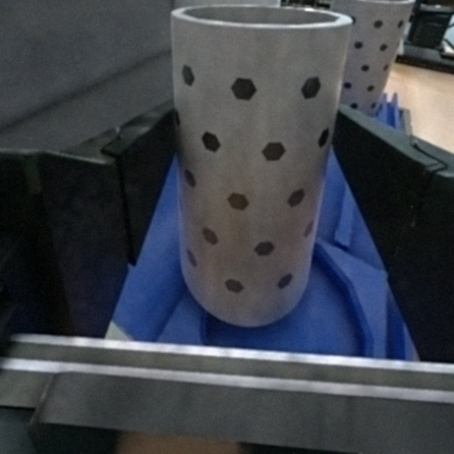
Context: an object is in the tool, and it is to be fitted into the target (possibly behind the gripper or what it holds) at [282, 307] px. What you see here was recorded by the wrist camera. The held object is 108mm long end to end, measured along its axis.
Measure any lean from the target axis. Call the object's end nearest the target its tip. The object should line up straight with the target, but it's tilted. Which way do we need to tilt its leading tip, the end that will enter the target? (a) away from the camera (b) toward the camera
a

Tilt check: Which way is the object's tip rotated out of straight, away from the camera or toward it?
The tip is rotated 7° toward the camera.

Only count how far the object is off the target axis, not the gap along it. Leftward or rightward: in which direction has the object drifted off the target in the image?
Leftward

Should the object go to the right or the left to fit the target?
It should go to the right.

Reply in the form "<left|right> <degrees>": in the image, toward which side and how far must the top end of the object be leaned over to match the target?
right 3

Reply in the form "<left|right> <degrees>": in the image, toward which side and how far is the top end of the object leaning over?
left 3

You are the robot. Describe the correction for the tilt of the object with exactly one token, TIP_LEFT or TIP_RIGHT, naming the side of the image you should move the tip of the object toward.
TIP_LEFT

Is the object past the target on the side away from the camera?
Yes
